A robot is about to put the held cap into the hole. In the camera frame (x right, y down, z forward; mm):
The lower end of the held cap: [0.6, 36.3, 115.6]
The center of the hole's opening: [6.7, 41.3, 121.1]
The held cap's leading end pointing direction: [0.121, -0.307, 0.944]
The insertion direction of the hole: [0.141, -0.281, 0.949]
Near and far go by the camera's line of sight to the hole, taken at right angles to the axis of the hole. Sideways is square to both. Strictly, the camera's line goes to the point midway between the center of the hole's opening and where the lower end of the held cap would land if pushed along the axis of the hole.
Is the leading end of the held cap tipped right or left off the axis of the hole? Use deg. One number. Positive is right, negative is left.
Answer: -1
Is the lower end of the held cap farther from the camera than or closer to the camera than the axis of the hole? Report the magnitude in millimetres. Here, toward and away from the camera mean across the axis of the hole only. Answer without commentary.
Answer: 5.4 mm closer
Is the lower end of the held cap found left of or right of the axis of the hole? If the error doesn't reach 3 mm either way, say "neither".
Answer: Left
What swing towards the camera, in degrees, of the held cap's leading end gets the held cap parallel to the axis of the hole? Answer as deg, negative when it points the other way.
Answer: -1
